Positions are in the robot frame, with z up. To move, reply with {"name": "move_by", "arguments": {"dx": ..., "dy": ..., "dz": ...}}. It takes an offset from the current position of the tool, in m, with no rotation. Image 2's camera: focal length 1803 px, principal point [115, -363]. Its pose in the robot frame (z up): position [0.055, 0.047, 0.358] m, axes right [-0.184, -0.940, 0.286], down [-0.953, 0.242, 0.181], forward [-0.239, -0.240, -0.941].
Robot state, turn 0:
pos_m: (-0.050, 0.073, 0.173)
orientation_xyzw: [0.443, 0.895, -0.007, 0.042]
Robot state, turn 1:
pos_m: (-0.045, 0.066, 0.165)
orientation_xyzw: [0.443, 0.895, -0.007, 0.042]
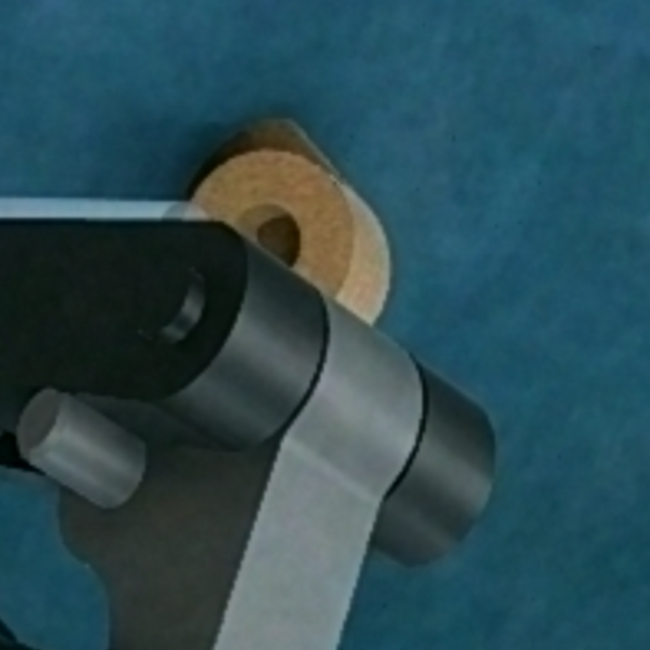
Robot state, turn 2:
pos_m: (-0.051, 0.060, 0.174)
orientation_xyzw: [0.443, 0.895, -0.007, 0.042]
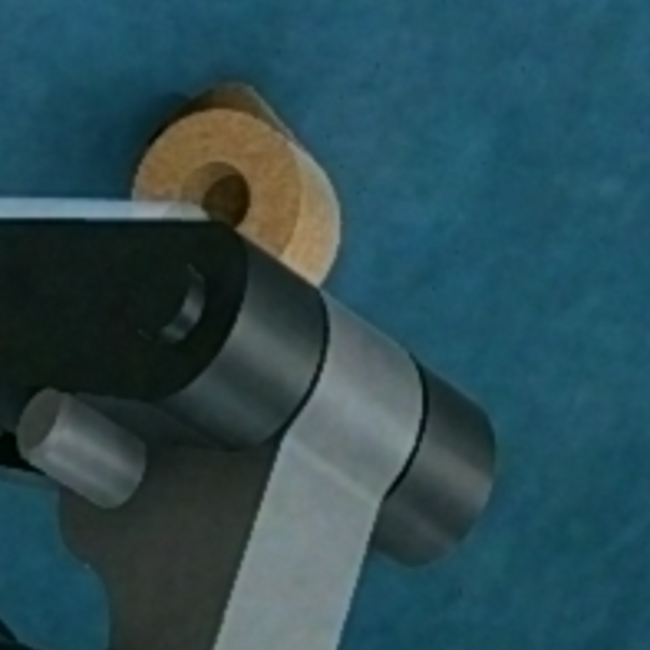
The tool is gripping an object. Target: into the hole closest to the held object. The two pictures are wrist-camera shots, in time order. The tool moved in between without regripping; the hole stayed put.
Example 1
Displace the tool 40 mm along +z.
{"name": "move_by", "arguments": {"dx": 0.000, "dy": 0.000, "dz": 0.040}}
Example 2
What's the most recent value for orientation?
[0.443, 0.895, -0.007, 0.042]
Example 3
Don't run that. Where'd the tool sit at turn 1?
(-0.045, 0.066, 0.165)
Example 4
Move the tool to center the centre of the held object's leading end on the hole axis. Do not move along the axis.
{"name": "move_by", "arguments": {"dx": 0.005, "dy": -0.006, "dz": -0.001}}
